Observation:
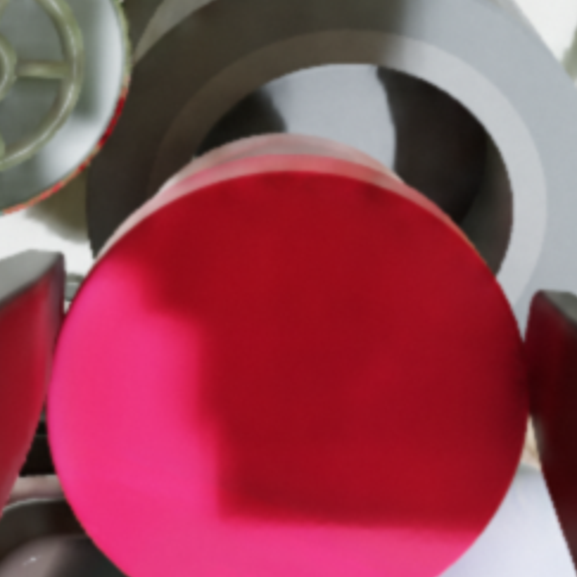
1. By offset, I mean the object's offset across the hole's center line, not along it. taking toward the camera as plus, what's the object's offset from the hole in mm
-6.3 mm
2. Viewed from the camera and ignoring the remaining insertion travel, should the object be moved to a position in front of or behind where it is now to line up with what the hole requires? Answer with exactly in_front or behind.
in_front
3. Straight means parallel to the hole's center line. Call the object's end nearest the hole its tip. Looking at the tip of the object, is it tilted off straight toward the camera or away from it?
Away
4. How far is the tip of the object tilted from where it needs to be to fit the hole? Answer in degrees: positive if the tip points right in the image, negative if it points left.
-2°
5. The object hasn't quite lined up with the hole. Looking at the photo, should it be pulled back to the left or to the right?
It should be pulled back to the right.
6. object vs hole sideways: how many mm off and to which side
9.9 mm, left
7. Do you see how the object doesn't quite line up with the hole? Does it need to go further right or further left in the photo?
It needs to go further right.
